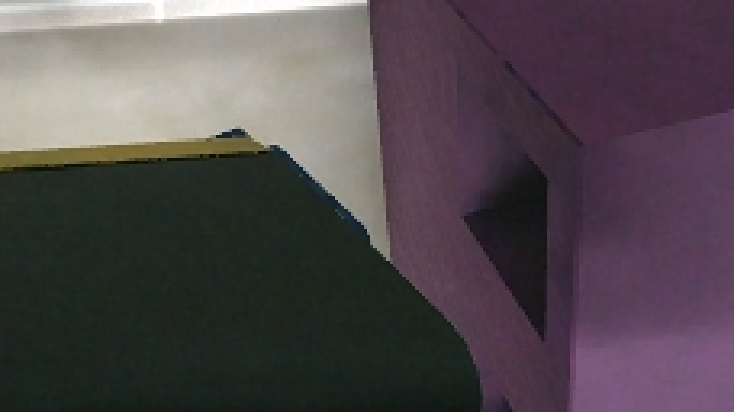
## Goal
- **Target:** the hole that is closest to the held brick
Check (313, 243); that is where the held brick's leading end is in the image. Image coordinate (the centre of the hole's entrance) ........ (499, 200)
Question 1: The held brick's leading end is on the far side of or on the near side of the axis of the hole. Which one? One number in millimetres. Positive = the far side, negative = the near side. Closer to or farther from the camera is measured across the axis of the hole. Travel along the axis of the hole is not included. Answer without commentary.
4.8
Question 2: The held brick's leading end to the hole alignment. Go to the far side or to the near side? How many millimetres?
near side, 4.8 mm
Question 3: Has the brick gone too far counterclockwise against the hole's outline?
No
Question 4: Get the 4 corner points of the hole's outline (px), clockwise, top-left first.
(455, 66), (548, 179), (545, 345), (461, 216)
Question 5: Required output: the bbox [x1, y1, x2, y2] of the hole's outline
[455, 66, 548, 345]
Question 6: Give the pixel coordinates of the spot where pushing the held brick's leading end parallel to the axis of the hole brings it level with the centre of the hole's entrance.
(489, 201)
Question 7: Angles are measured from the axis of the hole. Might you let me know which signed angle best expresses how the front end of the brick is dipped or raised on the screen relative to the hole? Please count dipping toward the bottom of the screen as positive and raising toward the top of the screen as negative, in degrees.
-9°
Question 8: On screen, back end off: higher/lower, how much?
Lower, 9°
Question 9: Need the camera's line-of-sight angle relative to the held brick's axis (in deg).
61°
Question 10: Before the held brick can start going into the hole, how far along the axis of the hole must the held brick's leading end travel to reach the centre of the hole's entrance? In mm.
30.2 mm
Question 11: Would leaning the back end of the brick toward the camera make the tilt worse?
Yes
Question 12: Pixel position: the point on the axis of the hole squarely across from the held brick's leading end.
(317, 244)
